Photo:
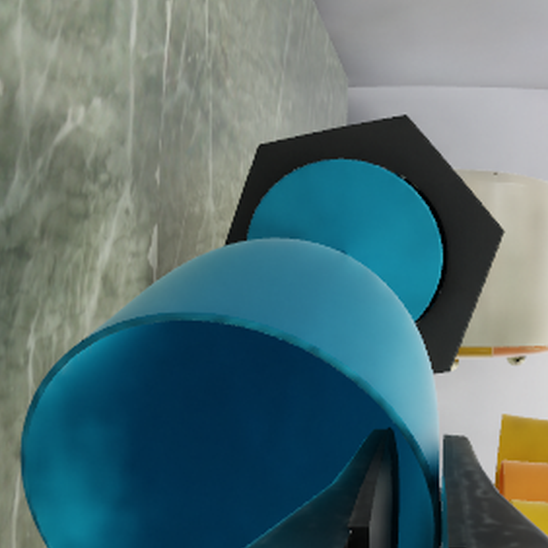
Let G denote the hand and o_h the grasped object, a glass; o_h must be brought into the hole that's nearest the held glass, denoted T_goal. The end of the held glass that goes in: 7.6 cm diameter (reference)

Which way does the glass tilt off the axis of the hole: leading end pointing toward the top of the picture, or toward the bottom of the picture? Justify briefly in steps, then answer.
Leading end at [343, 255]
50 mm back along its center line: [320, 301]
If it were straight, that would be at [319, 259]
The difference has a component of 41.7 px toward the bottom of the picture
At about 3.11 px/mm, that's 41.7 / 3.11 = 13.4 mm
Its rear end leans asin(13.4 / 50) = 16° that way, so its leading end points toward the top of the picture
=> Up

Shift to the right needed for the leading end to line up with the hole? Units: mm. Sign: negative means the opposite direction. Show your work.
Leading end at [343, 255], hole at [353, 256]
Gap along the axis ≈ 22.5 mm
Pushed straight in, it lands at [351, 254]
Its miss has a component of 2.5 px to the left
Scale that way ≈ 2.39 px/mm
Offset = 2.5 / 2.39 = 1.0 mm
=> 1.0
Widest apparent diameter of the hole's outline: 185 px
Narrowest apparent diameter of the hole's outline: 184 px
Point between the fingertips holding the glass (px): [417, 421]
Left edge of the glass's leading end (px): [247, 257]
